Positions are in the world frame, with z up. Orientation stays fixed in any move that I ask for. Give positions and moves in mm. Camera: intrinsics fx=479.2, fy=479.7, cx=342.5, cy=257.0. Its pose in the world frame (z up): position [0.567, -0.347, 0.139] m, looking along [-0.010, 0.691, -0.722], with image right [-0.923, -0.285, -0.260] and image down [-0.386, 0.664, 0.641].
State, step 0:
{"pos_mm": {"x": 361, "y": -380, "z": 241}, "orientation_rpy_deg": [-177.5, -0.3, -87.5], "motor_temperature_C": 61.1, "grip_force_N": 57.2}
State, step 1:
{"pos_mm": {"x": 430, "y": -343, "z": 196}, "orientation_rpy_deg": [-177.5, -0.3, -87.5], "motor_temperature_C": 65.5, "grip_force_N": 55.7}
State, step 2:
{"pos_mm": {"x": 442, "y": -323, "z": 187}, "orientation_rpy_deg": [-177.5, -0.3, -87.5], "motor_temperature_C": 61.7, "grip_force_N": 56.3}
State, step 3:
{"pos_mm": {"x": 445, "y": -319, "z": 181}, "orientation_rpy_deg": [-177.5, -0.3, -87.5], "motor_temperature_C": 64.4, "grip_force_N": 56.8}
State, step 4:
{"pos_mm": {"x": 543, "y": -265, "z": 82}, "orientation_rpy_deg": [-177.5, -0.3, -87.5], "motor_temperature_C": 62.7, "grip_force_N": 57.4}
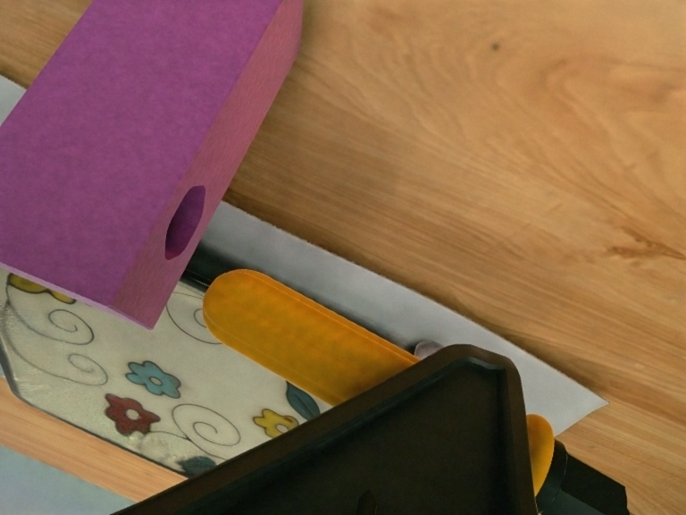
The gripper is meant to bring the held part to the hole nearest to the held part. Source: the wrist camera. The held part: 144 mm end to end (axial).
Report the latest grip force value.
57.4 N
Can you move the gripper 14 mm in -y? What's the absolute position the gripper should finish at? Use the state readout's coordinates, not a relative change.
{"x": 543, "y": -279, "z": 82}
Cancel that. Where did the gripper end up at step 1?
{"x": 430, "y": -343, "z": 196}
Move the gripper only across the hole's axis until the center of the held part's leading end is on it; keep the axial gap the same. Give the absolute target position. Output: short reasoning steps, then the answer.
Now at {"x": 543, "y": -265, "z": 82}
Move by {"x": 0, "y": -4, "z": -11}
x: 543 + 0 = 543
y: -265 - 4 = -269
z: 82 - 11 = 71
Answer: {"x": 543, "y": -269, "z": 71}
